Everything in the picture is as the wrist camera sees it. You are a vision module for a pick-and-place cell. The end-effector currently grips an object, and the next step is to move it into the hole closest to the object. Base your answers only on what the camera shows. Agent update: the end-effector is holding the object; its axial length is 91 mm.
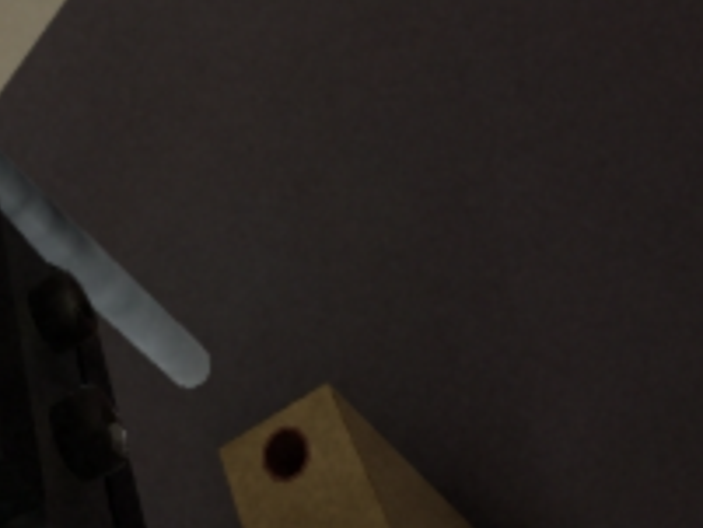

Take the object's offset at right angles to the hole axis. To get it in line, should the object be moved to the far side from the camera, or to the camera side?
To the camera side, 4 mm.
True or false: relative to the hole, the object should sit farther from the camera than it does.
False
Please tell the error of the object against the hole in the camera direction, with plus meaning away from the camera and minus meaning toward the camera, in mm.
+4 mm
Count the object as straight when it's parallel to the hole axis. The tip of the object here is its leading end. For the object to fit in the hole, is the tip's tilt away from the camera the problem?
Yes
